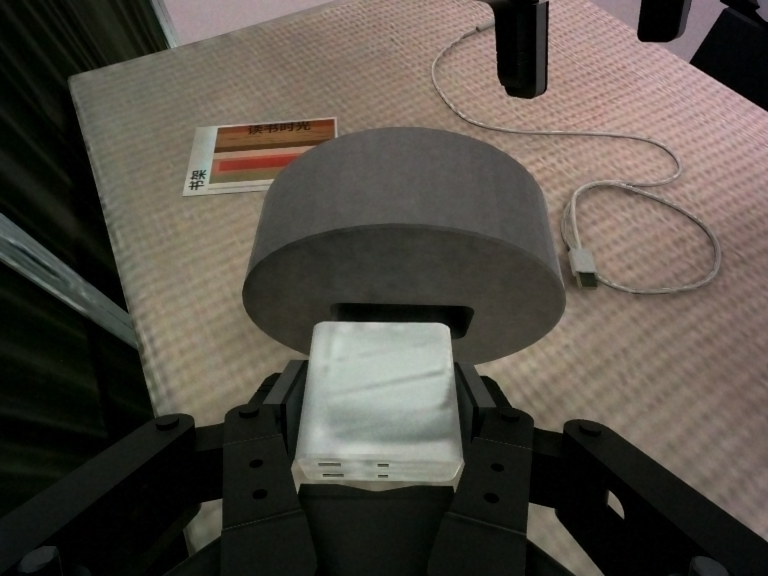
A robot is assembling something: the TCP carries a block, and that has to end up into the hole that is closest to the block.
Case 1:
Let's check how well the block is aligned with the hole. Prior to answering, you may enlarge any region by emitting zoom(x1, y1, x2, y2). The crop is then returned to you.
zoom(210, 190, 510, 490)
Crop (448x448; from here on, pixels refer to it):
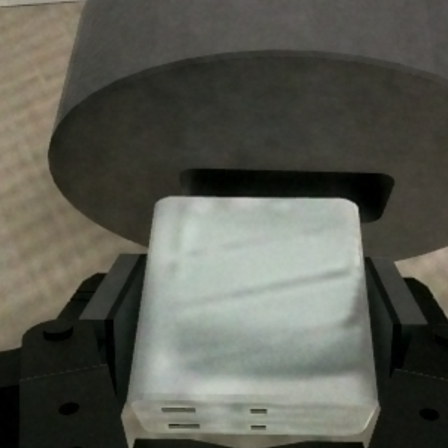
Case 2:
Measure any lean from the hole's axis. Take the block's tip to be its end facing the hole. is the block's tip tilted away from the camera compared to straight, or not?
yes
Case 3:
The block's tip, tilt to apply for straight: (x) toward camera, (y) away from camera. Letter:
x
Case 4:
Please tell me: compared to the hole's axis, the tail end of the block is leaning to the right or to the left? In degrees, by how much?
Right, 1°
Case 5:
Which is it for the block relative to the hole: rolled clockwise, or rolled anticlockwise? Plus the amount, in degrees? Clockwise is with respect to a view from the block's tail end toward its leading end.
Clockwise, 1°
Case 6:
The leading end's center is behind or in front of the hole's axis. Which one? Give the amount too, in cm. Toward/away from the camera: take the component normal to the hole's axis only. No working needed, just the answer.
In front, 0.31 cm
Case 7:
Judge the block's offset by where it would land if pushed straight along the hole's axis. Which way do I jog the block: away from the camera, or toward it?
away
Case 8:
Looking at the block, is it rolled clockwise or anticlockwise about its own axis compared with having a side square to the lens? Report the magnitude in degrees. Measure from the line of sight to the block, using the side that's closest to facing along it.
Anticlockwise, 1°
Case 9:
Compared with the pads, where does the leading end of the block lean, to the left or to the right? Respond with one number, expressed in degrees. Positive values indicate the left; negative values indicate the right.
0
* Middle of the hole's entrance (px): [285, 197]
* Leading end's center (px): [256, 223]
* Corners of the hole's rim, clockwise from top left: [175, 167], [398, 173], [378, 223], [189, 218]
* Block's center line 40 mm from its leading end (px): [253, 374]
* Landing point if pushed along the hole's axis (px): [257, 192]
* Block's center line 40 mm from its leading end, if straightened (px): [249, 380]
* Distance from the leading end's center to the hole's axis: 0.82 cm
